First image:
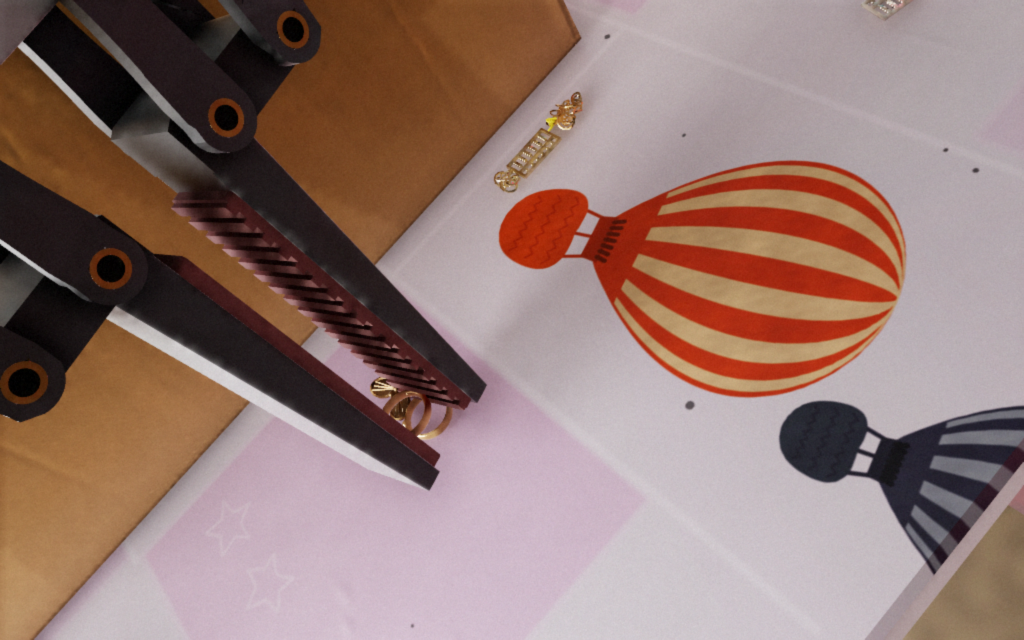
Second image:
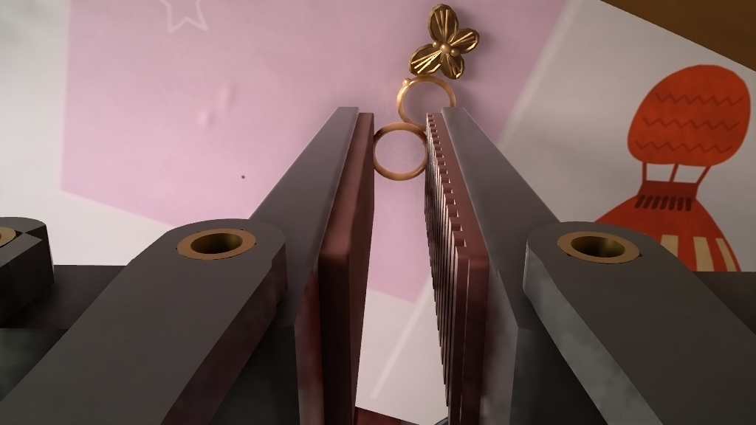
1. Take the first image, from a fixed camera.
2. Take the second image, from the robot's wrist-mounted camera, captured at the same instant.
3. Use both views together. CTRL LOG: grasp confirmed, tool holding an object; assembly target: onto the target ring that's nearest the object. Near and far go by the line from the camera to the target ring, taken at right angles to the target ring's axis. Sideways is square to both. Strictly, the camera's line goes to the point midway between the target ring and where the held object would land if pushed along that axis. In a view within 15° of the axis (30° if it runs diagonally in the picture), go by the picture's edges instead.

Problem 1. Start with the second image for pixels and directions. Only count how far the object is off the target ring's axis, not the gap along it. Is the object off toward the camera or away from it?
away
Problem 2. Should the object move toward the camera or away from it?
toward
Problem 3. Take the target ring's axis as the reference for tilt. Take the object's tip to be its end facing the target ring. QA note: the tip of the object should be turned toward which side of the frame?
Right
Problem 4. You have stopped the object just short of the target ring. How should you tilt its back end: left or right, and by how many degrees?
Left, 3°
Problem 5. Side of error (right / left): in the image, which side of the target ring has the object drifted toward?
Left
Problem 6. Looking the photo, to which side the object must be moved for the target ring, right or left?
Right
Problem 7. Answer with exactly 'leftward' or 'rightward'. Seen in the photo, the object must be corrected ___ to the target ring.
rightward
